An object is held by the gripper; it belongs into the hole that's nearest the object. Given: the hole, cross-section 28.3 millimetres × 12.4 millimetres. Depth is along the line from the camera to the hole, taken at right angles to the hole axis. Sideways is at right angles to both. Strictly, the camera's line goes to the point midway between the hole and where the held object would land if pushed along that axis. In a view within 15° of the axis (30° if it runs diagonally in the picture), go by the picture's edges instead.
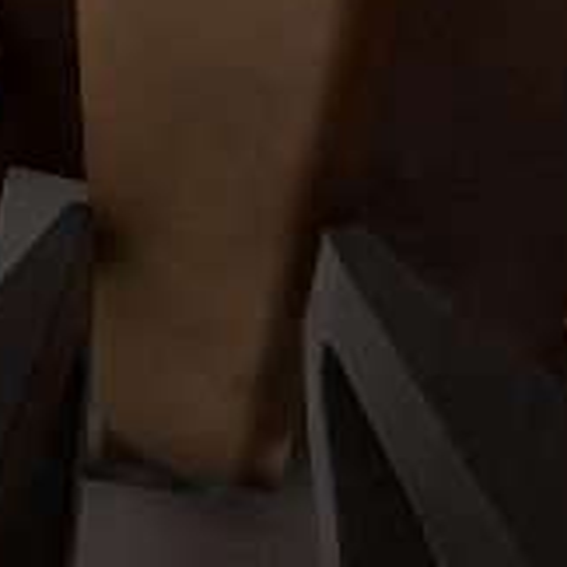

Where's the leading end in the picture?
(197, 446)
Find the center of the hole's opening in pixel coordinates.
(153, 458)
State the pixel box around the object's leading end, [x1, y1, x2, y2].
[104, 399, 288, 494]
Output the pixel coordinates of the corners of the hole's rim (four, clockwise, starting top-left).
(70, 412), (235, 440), (238, 501), (64, 475)
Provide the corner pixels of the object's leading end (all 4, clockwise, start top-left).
(122, 399), (288, 432), (276, 494), (104, 459)
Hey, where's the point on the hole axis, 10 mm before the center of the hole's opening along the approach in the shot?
(170, 424)
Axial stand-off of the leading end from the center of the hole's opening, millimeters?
6.1 mm
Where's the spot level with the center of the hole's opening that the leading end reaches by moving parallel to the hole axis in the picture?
(186, 466)
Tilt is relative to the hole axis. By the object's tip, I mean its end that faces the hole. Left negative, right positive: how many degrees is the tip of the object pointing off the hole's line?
10°
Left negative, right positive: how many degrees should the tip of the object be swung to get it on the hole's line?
-10°
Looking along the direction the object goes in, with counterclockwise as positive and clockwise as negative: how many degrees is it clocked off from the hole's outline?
-11°
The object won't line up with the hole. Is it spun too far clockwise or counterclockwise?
It's spun 11° too far clockwise.
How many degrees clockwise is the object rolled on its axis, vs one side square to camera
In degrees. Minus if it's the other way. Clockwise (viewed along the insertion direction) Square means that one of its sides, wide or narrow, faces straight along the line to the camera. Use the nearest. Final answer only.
7
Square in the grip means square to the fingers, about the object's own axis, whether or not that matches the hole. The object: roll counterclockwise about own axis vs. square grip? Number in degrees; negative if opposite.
-12
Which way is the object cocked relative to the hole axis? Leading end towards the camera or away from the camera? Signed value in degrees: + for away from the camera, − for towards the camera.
14
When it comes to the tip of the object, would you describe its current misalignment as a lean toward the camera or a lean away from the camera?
Away
